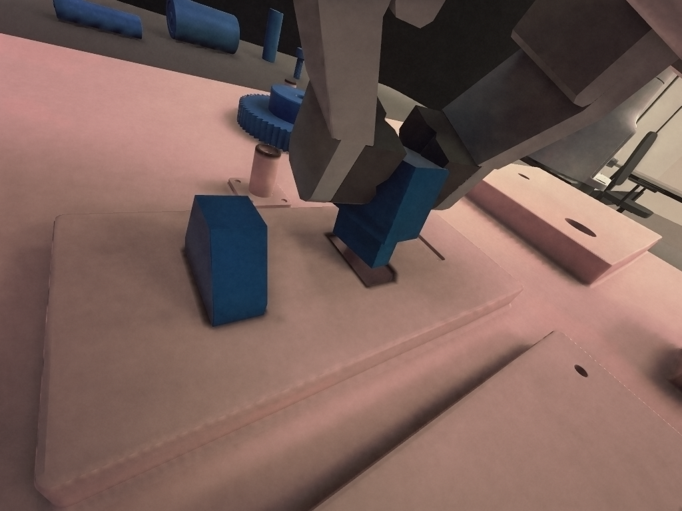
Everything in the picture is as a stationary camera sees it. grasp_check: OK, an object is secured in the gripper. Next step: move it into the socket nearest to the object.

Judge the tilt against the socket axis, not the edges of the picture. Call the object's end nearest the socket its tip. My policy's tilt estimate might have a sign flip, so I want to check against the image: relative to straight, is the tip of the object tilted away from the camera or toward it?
The tip is tilted toward the camera.
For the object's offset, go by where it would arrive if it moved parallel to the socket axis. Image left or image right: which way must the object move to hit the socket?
Image right
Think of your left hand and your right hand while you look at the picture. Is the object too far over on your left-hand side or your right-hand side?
It's too far over on the left-hand side.
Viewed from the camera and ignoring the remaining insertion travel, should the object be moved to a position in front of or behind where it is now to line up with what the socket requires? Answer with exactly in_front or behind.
behind
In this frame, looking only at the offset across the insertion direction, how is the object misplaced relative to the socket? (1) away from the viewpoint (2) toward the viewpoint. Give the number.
2
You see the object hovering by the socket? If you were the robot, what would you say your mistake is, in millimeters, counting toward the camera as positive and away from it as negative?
+1.8 mm
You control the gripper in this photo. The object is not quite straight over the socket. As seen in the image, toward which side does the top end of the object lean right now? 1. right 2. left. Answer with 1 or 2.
2
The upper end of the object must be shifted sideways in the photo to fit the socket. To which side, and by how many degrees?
Right, 4°
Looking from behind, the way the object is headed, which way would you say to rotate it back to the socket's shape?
Clockwise.
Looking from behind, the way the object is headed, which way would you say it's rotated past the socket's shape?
Counterclockwise.
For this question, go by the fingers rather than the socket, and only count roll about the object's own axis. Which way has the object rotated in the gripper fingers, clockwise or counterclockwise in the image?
Counterclockwise
